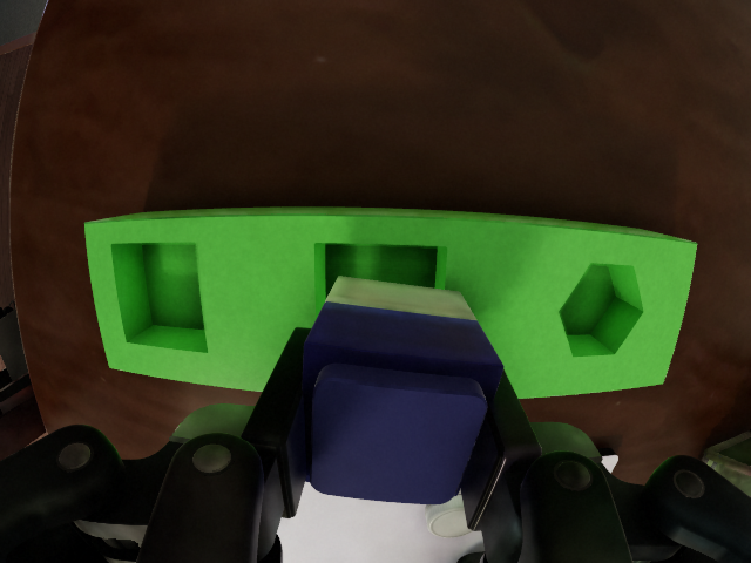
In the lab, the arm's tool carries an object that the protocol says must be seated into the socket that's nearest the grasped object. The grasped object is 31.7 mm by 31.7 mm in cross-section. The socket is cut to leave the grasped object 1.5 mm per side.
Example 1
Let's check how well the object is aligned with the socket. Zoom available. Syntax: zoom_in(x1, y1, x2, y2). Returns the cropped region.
zoom_in(230, 170, 550, 490)
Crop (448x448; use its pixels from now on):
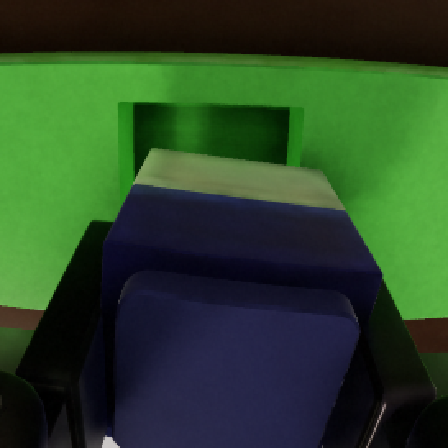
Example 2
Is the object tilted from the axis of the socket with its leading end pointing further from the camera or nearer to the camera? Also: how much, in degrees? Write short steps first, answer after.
Leading end at (225, 237)
30 mm back along its center line: (226, 329)
If it were straight, that would be at (228, 325)
The difference has a component of 4.0 px further from the camera
At about 5.88 px/mm, that's 4.0 / 5.88 = 0.7 mm
Its rear end leans asin(0.7 / 30) = 1° that way, so its leading end points nearer to the camera
Answer: 1 degree nearer
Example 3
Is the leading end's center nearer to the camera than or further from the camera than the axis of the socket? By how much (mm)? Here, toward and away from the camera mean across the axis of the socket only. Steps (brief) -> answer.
Leading end at (225, 237), socket at (208, 193)
Gap along the axis ≈ 3.0 mm
Pushed straight in, it lands at (225, 230)
Its miss has a component of 37.4 px further from the camera
Scale that way ≈ 4.78 px/mm
Offset = 37.4 / 4.78 = 7.8 mm
Answer: 7.8 mm further
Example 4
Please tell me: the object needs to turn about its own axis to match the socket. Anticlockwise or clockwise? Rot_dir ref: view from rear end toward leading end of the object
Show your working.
Across its leading end, its midline runs from (143, 226) to (305, 246)
Matched to the socket, that would run from (143, 233) to (307, 238)
So it's rolled about 6° clockwise
Answer: anticlockwise
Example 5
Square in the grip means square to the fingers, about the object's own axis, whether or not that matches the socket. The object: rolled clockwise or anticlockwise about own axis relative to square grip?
clockwise
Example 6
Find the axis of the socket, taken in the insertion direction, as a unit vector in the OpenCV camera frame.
[0.03, -0.26, 0.97]
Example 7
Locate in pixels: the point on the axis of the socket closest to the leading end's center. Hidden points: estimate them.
(208, 198)
